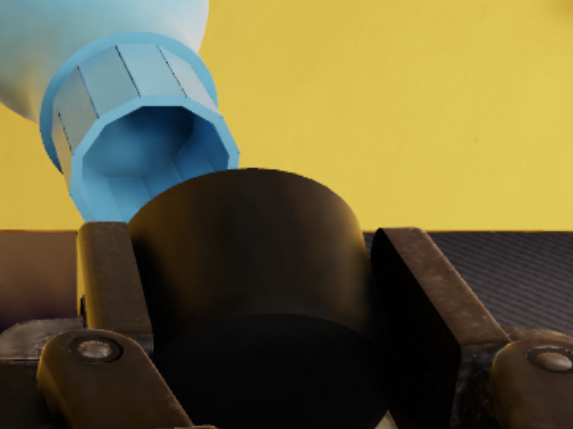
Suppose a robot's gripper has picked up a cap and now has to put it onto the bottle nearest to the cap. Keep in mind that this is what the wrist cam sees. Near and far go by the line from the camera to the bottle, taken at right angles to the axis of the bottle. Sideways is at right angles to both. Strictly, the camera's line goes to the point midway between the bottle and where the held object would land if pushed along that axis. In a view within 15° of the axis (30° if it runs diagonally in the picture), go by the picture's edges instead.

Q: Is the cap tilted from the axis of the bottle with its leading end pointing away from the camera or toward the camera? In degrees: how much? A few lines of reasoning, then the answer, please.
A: If it were straight, the cap would be seen about 36° from end-on
It's seen about 46° from end-on
Its back end leans 46 - 36 = 10° away from the camera, so its leading end points toward the camera
Final answer: toward, 10 deg

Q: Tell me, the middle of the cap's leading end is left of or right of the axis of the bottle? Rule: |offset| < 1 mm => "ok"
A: right

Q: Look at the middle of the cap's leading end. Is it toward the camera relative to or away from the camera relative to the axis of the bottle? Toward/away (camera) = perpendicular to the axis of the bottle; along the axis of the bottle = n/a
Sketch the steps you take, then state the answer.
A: Leading end at (237, 259), bottle at (154, 174)
Gap along the axis ≈ 38.9 mm
Pushed straight on, it lands at (179, 147)
Its miss has a component of 13.9 px toward the camera
Scale that way ≈ 4.77 px/mm
Offset = 13.9 / 4.77 = 2.9 mm
Final answer: toward

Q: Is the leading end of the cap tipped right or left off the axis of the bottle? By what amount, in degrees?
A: right, 12 deg

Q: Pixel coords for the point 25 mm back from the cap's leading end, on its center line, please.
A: (259, 391)

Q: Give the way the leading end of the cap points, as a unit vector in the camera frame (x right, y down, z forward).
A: [0.01, -0.68, 0.73]
